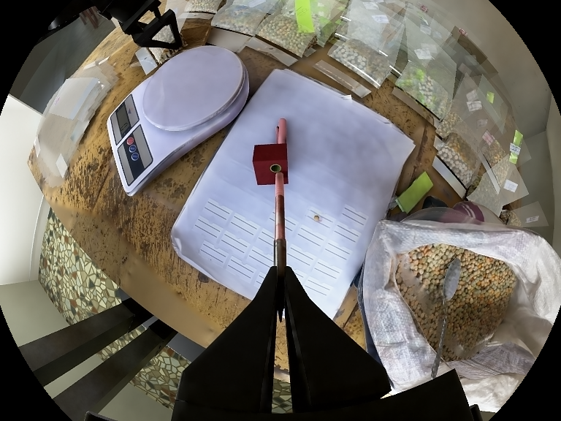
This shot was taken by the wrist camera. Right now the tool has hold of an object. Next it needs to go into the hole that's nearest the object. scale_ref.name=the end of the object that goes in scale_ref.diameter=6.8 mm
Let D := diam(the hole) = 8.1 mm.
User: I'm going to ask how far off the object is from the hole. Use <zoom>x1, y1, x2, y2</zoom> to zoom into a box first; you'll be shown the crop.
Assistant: <zoom>240, 130, 340, 230</zoom>
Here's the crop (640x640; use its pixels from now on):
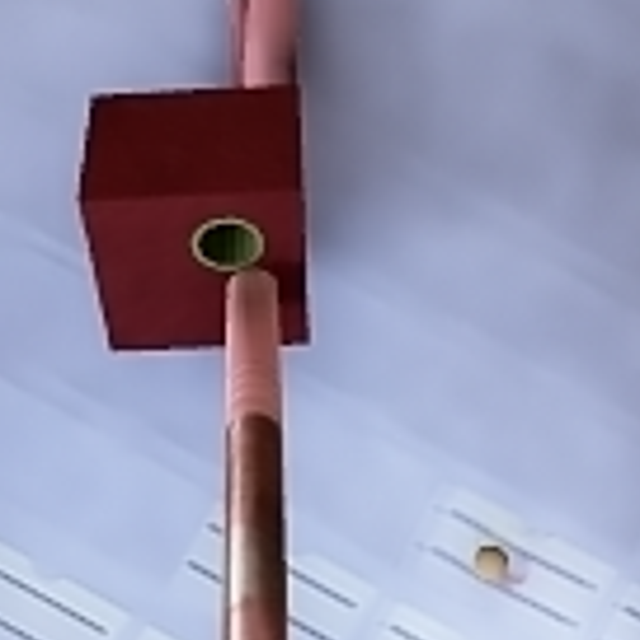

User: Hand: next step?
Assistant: Tilt the object's rear end 11 deg away from the camera, pivoting on its leading end. Shift the object 3.5 mm left and 6.3 mm towards the camera. Then slide it straight in.
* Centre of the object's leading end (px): (253, 283)
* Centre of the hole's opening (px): (227, 244)
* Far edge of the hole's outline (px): (227, 265)
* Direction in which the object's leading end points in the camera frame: [-0.01, -0.71, 0.70]
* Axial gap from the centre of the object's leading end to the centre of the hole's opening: 1.4 mm
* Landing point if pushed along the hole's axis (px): (253, 276)
